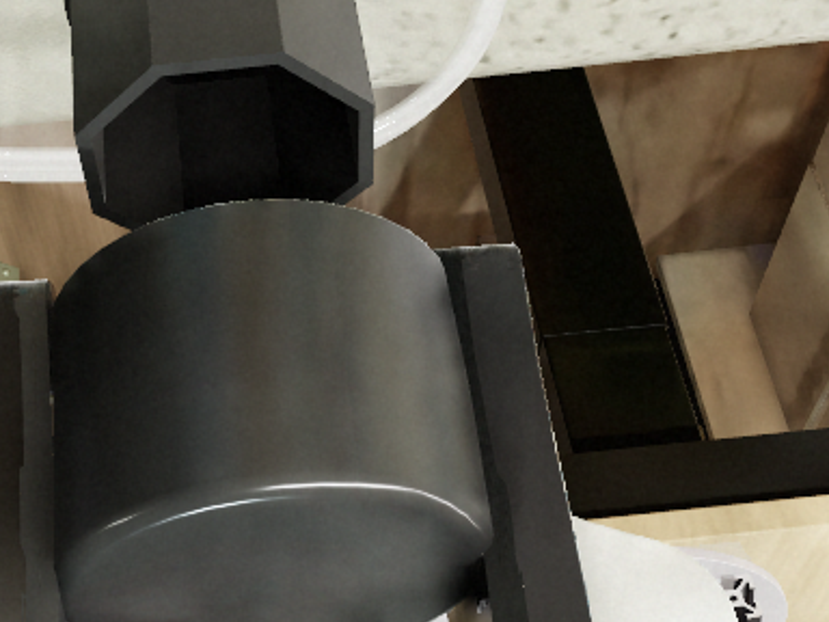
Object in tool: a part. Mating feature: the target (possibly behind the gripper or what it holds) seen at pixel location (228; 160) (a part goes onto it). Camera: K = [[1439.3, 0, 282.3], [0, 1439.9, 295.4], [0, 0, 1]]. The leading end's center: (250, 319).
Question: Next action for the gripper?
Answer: It's lined up and straight, so guide it straight on.

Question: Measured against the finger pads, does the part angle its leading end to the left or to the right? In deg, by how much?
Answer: 0.2 degrees right
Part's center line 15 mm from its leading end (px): (265, 476)
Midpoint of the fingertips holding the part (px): (244, 309)
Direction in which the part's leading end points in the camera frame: [-0.09, -0.82, 0.56]
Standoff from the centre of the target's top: 17.9 mm
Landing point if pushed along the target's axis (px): (233, 160)
